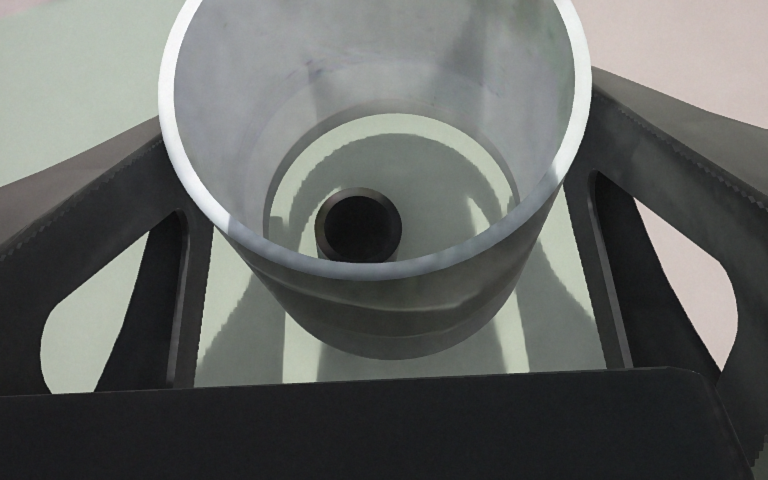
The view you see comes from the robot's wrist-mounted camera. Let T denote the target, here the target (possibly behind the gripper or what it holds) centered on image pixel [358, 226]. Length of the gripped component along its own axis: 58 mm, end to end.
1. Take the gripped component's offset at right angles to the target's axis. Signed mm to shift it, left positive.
6.9 mm
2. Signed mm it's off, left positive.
-6.9 mm
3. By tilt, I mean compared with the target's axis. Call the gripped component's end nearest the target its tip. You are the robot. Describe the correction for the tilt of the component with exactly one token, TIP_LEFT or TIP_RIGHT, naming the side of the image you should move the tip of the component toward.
TIP_LEFT
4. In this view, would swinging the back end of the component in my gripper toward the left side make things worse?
Yes
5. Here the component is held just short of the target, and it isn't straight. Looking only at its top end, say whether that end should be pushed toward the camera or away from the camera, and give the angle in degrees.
Away from the camera, 2°
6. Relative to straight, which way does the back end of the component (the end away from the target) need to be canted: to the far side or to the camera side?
Far side
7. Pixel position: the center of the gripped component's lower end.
[392, 225]
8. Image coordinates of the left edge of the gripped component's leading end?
[260, 217]
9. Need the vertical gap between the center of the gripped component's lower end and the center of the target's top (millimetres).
3.4
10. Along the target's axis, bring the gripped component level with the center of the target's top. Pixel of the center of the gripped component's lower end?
[391, 231]
